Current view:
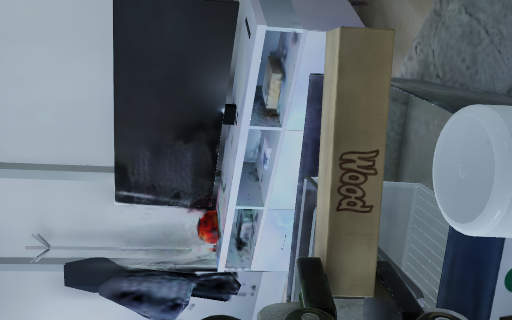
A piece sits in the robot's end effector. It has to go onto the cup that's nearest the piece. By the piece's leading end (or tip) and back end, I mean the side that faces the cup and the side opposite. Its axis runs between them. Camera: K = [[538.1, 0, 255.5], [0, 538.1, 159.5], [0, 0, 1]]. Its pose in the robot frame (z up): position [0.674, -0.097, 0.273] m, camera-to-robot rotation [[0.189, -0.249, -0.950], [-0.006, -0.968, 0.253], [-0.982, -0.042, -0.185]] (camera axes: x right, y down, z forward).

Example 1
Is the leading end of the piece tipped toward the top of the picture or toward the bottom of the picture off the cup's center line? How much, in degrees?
1 deg up
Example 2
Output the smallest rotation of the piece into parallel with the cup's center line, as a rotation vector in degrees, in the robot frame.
[1, 9, 0]
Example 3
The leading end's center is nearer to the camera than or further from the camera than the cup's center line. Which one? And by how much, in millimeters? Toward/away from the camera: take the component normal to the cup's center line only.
17 mm nearer
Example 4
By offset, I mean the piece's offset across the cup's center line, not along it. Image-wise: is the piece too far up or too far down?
Too far up
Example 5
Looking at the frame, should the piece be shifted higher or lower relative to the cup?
Lower
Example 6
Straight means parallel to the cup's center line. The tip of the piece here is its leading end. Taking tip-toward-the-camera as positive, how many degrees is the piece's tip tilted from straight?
9 degrees
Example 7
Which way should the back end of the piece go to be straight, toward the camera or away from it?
Toward the camera, by 9°.
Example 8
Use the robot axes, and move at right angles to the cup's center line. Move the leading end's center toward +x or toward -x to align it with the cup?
-x
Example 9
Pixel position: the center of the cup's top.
(461, 169)
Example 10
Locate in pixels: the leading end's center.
(374, 161)
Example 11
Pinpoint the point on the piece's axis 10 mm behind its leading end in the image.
(340, 160)
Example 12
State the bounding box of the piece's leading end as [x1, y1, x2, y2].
[356, 28, 395, 298]
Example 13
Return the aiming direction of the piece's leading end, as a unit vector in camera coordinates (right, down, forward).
[1.00, 0.03, 0.03]
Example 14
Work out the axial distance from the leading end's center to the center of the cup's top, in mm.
39
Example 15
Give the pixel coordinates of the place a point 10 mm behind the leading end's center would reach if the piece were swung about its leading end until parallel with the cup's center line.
(341, 159)
